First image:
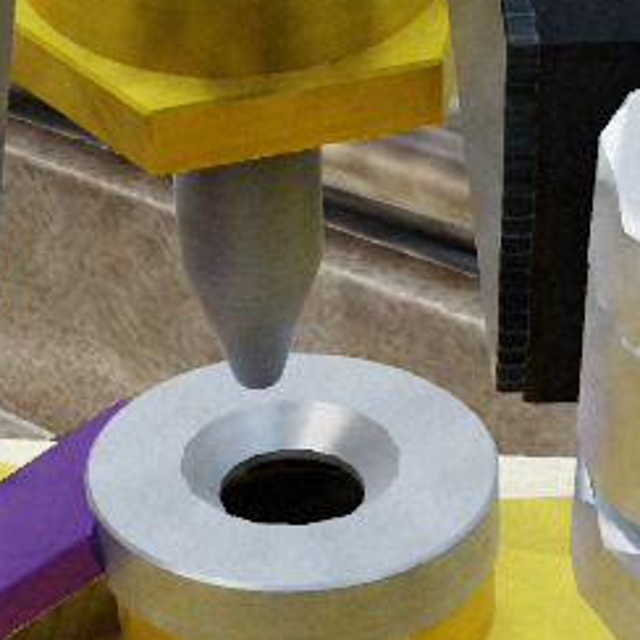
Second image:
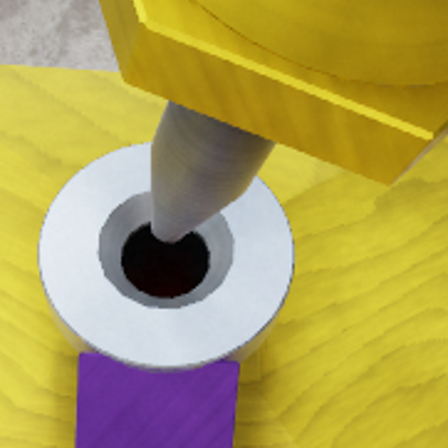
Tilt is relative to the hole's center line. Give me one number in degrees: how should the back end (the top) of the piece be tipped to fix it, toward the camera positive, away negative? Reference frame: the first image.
-14°
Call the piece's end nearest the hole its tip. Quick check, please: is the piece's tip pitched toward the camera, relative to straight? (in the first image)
No
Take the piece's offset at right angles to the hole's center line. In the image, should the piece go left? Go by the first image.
No
